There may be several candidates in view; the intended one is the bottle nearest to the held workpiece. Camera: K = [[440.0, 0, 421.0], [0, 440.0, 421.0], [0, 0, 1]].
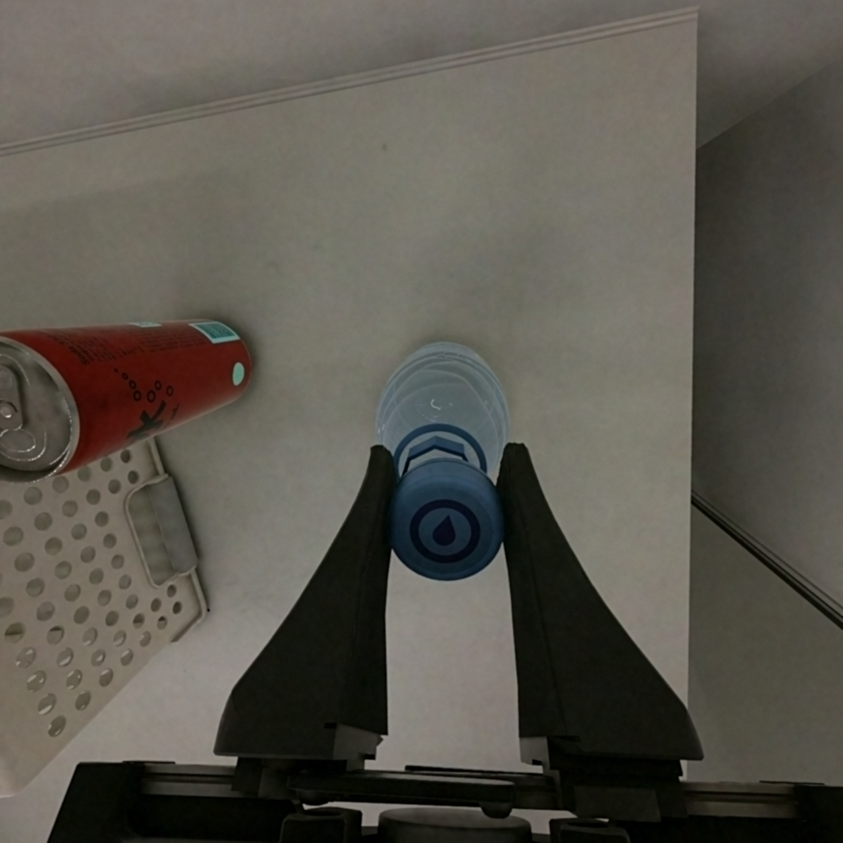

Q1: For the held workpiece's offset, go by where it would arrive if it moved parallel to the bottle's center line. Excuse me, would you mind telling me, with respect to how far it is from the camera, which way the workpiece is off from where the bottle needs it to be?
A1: Too far from the camera
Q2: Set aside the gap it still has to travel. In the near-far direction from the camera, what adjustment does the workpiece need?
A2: Move it nearer the camera.
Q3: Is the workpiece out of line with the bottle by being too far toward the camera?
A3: No
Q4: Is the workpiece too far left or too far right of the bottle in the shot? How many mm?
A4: Right, 2.9 mm
